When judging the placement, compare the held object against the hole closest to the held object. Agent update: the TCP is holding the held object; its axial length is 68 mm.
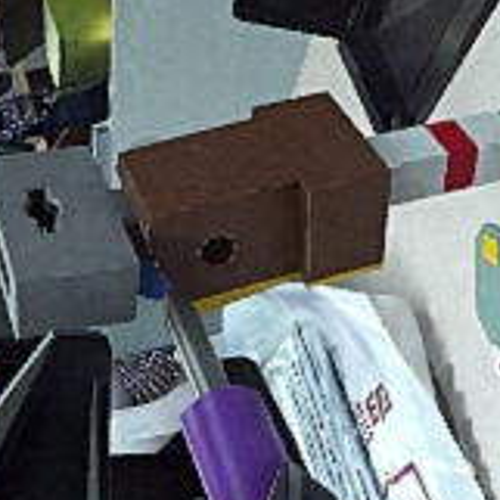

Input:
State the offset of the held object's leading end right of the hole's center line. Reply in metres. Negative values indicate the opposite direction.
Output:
-0.0123
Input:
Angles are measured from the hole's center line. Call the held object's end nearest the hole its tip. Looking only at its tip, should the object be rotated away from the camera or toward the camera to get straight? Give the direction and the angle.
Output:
Away from the camera, 4°
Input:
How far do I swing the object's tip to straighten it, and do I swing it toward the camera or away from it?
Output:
4°, away from the camera
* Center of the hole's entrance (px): [218, 253]
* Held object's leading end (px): [171, 294]
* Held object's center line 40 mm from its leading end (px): [238, 454]
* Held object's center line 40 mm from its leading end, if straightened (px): [239, 444]
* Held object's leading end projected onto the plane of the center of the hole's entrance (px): [165, 281]
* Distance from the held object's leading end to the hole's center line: 0.0123 m
